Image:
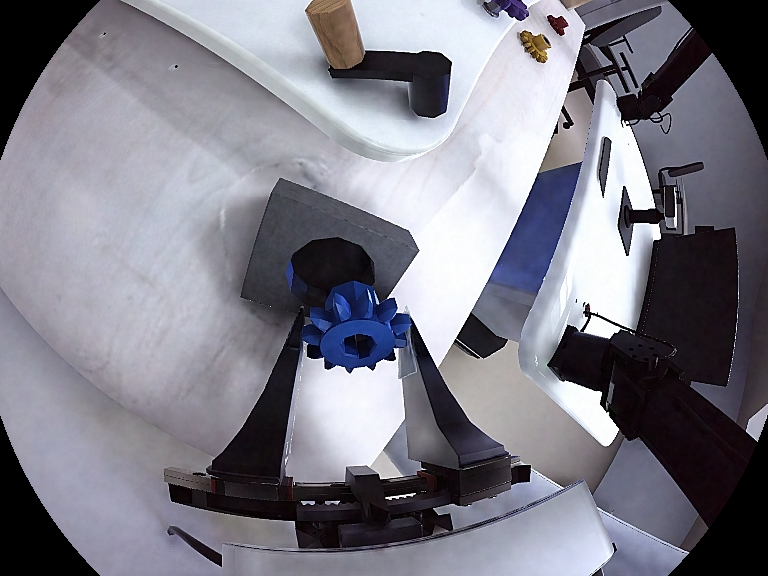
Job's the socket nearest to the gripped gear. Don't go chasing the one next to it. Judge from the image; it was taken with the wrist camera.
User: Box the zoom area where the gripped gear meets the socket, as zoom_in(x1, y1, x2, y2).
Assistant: zoom_in(210, 160, 430, 380)
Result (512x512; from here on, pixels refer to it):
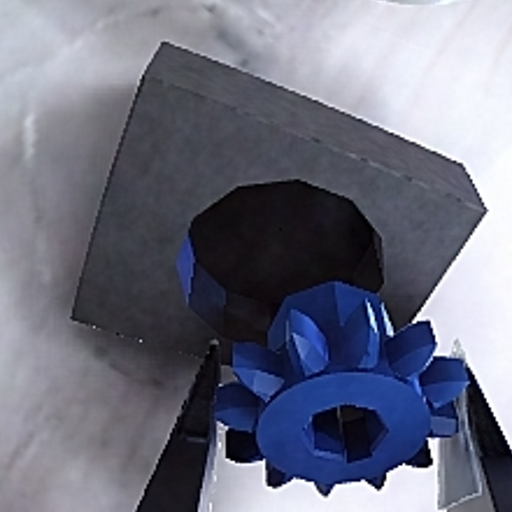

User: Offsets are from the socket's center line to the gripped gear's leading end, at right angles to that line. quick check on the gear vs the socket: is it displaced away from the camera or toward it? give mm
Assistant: away from the camera, 12 mm

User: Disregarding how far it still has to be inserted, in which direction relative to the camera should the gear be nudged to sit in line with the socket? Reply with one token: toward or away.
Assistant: toward

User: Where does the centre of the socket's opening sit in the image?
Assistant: [281, 273]

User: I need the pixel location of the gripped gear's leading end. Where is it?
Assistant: [330, 329]

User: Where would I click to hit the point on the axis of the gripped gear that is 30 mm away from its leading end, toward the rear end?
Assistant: [344, 433]

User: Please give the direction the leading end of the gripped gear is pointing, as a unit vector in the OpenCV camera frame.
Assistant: [-0.17, -0.63, 0.76]

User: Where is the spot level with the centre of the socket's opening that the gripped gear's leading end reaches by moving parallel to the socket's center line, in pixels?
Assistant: [328, 311]
